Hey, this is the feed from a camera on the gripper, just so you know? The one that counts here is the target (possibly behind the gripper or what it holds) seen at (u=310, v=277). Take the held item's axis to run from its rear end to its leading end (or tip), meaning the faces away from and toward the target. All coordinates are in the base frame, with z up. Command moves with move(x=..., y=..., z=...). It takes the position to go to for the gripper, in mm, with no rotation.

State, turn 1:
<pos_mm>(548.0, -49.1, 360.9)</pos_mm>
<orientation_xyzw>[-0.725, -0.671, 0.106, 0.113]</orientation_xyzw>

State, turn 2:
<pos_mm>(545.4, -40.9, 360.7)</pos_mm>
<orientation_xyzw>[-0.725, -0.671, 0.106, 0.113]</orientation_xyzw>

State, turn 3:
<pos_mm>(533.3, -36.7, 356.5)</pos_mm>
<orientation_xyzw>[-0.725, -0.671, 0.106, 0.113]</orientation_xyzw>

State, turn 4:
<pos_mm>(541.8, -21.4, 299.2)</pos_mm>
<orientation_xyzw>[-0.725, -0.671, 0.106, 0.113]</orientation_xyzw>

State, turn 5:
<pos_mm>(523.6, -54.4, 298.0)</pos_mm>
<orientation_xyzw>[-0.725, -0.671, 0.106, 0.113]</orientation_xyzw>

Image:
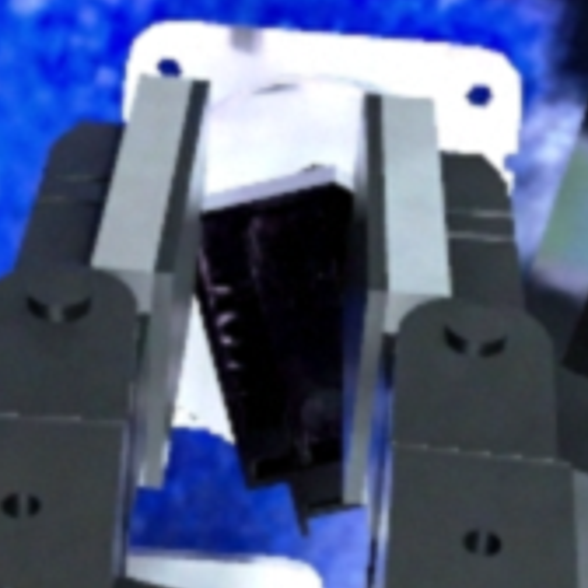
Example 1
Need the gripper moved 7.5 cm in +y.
move(x=523.6, y=20.6, z=298.0)
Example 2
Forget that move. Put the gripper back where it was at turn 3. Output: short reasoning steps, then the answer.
Now at (523.6, -54.4, 298.0)
Move by (9.7, 17.7, 58.5)
x: 523.6 + 9.7 = 533.3
y: -54.4 + 17.7 = -36.7
z: 298.0 + 58.5 = 356.5
Final answer: move(x=533.3, y=-36.7, z=356.5)
